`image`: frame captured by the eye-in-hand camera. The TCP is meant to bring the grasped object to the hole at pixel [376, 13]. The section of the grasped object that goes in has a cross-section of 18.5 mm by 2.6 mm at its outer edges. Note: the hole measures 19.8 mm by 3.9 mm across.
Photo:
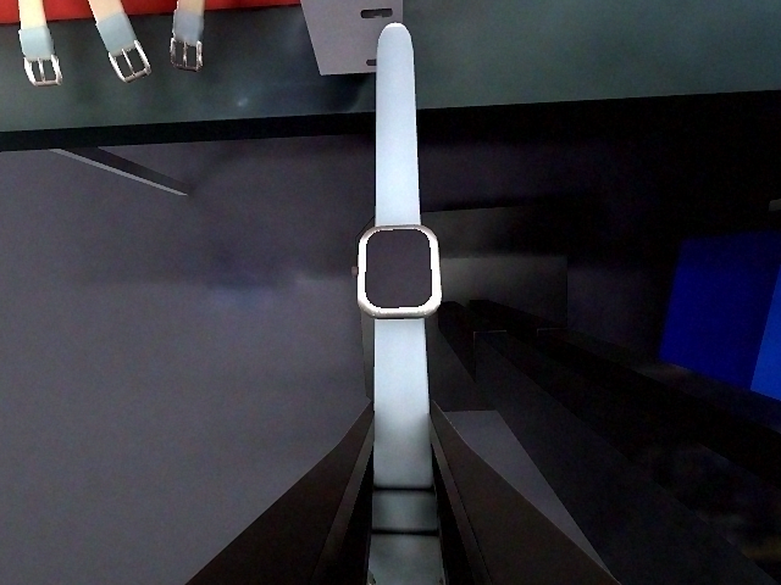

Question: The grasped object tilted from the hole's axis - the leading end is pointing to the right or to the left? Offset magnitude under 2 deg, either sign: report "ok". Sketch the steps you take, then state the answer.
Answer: Leading end at (394, 25)
50 mm back along its center line: (395, 90)
If it were straight, that would be at (395, 82)
The difference has a component of 1.0 px to the right
At about 1.88 px/mm, that's 1.0 / 1.88 = 0.5 mm
Its rear end leans asin(0.5 / 50) = 1° that way, so its leading end points to the left
Answer: ok
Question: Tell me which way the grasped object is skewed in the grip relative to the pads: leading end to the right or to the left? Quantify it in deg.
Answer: 0 deg
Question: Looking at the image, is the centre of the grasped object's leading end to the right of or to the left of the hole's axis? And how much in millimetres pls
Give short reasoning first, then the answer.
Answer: Leading end at (394, 25), hole at (376, 13)
Gap along the axis ≈ 13.0 mm
Pushed straight in, it lands at (394, 12)
Its miss has a component of 17.5 px to the right
Scale that way ≈ 1.65 px/mm
Offset = 17.5 / 1.65 = 10.6 mm
Answer: 10.6 mm right
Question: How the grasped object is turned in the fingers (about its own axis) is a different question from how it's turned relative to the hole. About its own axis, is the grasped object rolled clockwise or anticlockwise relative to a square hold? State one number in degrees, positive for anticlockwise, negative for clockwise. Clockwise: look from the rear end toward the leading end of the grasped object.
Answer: 1
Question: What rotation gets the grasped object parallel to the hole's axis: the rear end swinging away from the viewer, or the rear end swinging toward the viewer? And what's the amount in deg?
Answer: 4 deg toward
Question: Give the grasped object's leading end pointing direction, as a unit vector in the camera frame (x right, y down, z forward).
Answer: [-0.01, -0.97, 0.25]
